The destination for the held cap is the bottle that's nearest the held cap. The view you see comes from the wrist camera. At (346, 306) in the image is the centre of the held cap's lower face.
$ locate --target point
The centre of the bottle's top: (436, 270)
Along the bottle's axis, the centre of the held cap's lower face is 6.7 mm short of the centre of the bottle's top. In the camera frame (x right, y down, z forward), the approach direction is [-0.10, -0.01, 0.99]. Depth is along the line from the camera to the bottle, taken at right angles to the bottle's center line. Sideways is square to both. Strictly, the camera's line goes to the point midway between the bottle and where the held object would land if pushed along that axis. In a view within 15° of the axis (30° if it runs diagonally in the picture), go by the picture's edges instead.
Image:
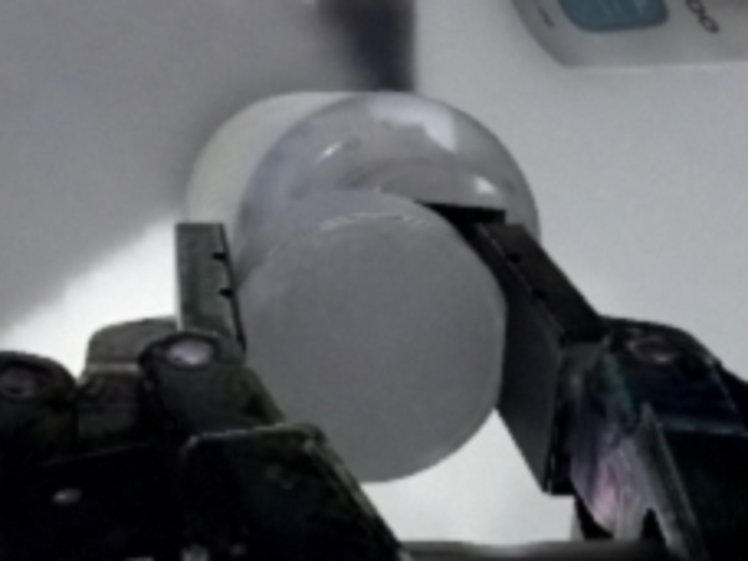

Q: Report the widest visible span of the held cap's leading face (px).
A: 246 px
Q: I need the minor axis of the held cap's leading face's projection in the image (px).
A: 226 px
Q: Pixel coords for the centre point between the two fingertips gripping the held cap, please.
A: (342, 283)
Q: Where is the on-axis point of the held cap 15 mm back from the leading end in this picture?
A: (365, 349)
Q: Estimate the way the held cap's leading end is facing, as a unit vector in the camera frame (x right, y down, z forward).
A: [-0.02, -0.23, 0.97]
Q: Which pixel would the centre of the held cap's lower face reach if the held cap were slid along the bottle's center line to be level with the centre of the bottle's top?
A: (334, 298)
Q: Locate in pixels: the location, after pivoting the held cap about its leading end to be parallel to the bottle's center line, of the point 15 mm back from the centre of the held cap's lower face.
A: (375, 326)
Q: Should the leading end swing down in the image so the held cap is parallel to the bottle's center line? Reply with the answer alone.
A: Yes
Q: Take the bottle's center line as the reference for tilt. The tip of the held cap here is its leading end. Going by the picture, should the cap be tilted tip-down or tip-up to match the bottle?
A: tip-down
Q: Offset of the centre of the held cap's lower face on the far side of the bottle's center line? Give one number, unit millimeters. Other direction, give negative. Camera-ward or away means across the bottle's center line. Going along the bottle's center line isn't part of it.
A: -12.3
